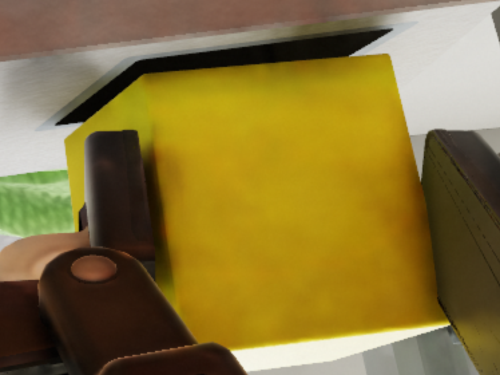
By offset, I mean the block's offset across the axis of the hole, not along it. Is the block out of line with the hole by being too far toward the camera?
No
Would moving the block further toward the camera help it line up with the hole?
Yes
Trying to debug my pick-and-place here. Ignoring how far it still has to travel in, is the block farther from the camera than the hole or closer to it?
Farther
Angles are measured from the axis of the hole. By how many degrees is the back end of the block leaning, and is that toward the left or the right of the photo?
2°, toward the left.
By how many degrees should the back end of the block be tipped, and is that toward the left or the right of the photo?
2°, toward the right.
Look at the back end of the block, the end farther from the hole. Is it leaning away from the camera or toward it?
Toward it
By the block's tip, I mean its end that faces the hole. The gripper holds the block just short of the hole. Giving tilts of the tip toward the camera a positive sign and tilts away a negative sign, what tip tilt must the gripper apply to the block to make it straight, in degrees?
+4°
